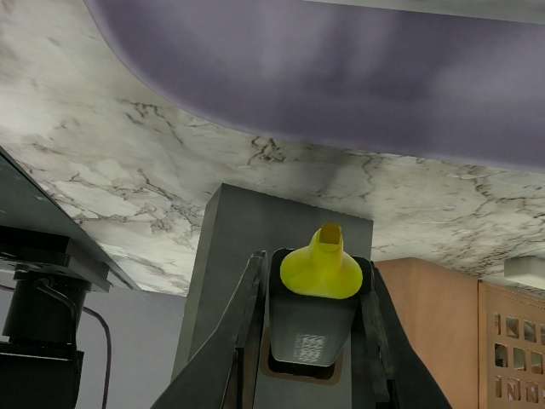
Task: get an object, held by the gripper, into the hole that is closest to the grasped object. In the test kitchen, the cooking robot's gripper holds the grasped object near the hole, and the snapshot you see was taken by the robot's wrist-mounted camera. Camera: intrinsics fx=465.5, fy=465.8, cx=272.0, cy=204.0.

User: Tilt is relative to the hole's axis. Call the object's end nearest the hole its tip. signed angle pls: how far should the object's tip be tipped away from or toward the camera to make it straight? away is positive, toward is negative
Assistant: -19°

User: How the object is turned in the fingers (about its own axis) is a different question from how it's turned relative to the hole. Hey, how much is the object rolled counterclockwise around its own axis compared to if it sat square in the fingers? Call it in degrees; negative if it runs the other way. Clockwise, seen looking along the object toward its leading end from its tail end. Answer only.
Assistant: 0

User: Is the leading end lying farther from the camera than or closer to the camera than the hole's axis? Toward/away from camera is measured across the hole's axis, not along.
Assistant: closer

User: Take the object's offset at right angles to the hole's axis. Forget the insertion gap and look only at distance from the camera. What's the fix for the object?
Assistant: Move it away from the camera.

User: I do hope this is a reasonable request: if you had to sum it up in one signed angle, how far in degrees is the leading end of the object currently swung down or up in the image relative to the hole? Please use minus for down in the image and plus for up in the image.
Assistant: -15°

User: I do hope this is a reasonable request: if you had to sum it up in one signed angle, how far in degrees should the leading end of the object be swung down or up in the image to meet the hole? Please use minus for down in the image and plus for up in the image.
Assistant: +15°
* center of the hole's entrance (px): [302, 355]
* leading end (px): [303, 349]
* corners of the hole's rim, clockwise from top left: [272, 328], [337, 339], [333, 381], [266, 371]
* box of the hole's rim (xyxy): [266, 328, 337, 381]
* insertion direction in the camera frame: [-0.31, 0.26, 0.91]
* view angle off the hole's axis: 22°
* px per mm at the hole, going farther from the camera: 2.2
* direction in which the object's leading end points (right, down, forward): [-0.01, 0.54, 0.84]
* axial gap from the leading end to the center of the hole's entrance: 9.7 mm
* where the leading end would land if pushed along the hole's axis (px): [294, 348]
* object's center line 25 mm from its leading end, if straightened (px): [329, 351]
